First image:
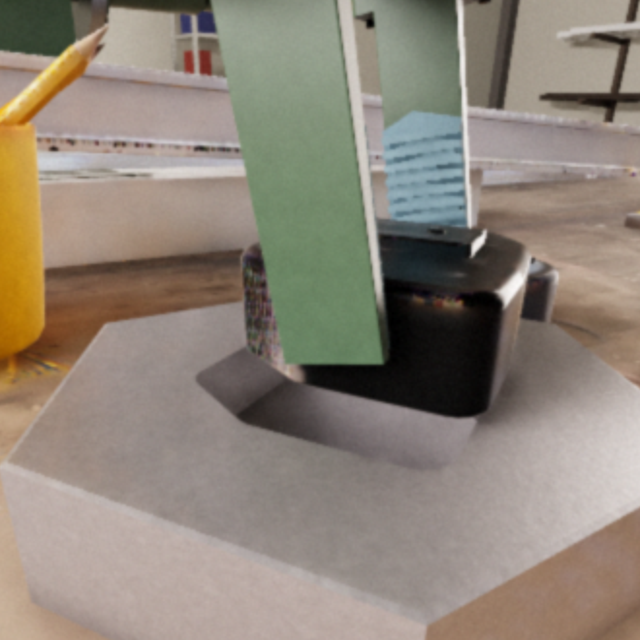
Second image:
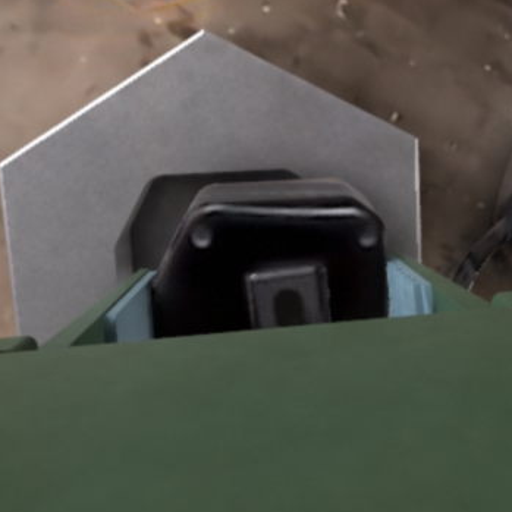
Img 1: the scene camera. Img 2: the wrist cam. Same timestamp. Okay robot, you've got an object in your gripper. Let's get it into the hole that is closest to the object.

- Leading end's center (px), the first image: (386,347)
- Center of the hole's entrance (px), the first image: (351,374)
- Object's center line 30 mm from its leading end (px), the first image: (394,241)
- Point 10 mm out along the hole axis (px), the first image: (353,338)
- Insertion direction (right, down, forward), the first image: [-0.02, 0.89, 0.45]
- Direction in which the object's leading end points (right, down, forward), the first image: [-0.01, 0.89, 0.45]
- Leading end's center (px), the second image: (270,274)
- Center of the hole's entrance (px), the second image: (220,268)
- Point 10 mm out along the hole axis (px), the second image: (217,280)
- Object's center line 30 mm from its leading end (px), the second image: (273,317)
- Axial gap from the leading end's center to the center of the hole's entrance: 2.0 mm
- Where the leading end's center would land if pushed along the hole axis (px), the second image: (270,272)
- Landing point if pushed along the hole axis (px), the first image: (385,354)
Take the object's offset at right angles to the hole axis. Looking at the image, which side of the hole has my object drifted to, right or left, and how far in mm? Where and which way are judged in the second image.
Right, 18.4 mm
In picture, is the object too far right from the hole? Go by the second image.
Yes
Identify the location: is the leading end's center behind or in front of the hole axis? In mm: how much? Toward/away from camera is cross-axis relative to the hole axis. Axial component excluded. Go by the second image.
Behind, 0.7 mm
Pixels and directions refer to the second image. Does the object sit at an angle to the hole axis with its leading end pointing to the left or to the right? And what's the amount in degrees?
Right, 0.1°
